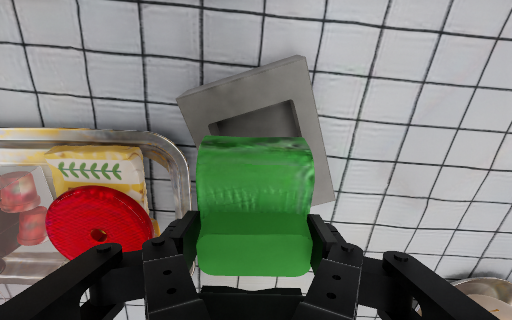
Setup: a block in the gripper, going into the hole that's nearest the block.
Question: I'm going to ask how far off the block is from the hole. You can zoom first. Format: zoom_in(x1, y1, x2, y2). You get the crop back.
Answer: zoom_in(110, 20, 370, 280)
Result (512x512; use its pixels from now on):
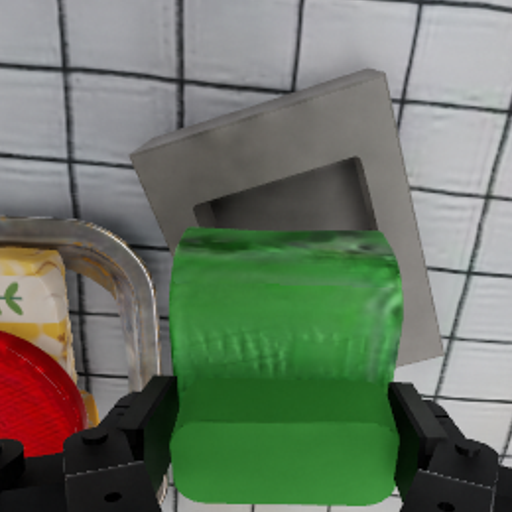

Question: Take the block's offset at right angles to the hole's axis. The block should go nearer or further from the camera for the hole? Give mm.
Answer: Nearer, 6 mm.

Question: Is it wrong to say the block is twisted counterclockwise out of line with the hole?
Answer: Yes

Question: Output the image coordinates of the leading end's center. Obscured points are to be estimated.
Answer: (282, 314)

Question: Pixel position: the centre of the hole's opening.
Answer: (298, 258)

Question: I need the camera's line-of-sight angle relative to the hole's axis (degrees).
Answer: 23 deg

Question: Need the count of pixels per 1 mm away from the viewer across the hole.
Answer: 2.3

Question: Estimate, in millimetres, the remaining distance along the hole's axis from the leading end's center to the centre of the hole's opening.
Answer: 35 mm

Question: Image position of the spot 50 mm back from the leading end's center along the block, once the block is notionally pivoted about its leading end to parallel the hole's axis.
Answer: (282, 408)
